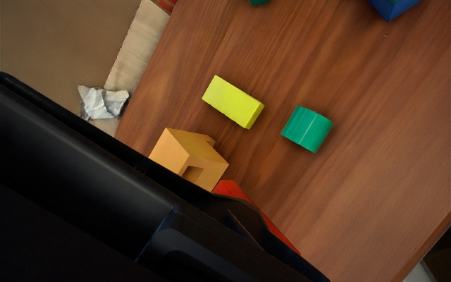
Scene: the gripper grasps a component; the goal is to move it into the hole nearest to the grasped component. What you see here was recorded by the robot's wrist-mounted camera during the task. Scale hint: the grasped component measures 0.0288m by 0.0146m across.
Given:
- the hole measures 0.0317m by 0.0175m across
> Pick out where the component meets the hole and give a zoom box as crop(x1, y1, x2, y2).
crop(140, 120, 260, 240)
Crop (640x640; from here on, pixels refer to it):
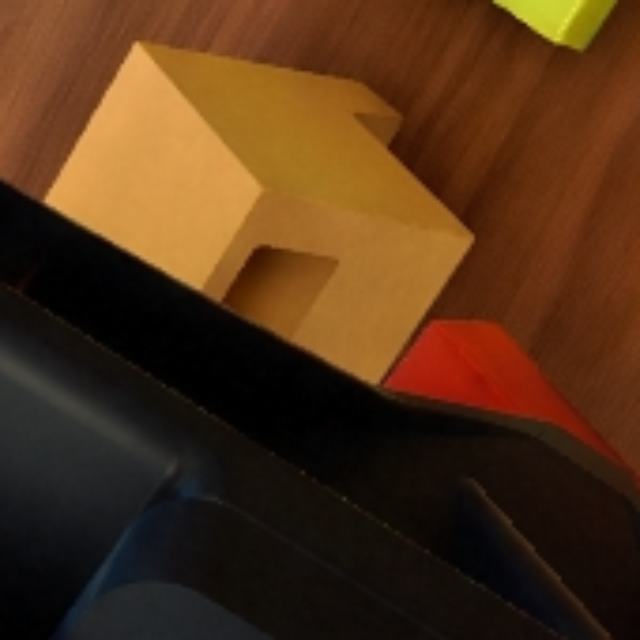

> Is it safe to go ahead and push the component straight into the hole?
No. Tilt the component's rear end 6° towards the camera, pivoting on its leading end. Shift the component 11.2 mm left and 8.6 mm away from the camera. Then slide it straight in.

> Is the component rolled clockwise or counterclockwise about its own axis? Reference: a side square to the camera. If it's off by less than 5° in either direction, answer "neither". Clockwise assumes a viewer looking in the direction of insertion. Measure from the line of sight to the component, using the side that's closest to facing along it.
counterclockwise

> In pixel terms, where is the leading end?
(402, 400)

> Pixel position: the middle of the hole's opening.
(246, 337)

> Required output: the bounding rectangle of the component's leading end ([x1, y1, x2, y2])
[305, 314, 496, 486]

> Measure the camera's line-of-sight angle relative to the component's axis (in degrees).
65°

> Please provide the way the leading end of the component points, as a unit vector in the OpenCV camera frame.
[-0.60, -0.58, 0.55]

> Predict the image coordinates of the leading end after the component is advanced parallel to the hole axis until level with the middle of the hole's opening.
(286, 259)
